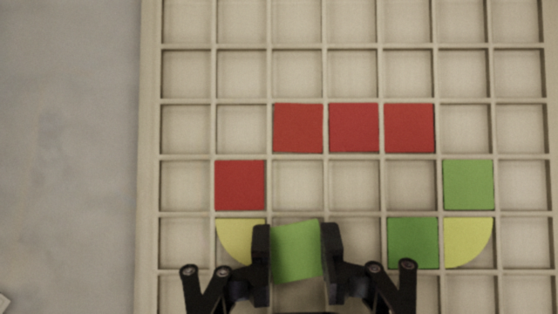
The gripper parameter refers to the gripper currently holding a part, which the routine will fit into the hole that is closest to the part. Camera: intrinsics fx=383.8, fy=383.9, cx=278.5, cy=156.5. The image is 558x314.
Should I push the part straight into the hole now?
Not yet. Roll the part 11° clockwise, as seen from its back end. Move the part 1.8 mm right and 0.9 mm up in the image. Then push it straight in.
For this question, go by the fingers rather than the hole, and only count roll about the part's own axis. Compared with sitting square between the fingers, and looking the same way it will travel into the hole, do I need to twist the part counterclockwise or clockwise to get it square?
clockwise
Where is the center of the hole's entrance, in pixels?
(298, 243)
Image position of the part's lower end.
(296, 250)
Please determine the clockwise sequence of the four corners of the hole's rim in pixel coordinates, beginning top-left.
(272, 216), (324, 216), (324, 269), (272, 269)
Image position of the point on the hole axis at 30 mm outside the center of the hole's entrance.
(301, 254)
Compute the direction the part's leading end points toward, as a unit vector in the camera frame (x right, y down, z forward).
[0.01, 0.04, 1.00]
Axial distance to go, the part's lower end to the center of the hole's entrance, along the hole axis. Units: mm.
Hard to tell from nearly end-on: roughly 2 to 23 mm. A look from the side would settle it.
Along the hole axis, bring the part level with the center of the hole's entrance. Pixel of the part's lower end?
(294, 244)
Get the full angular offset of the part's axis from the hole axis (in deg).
1°
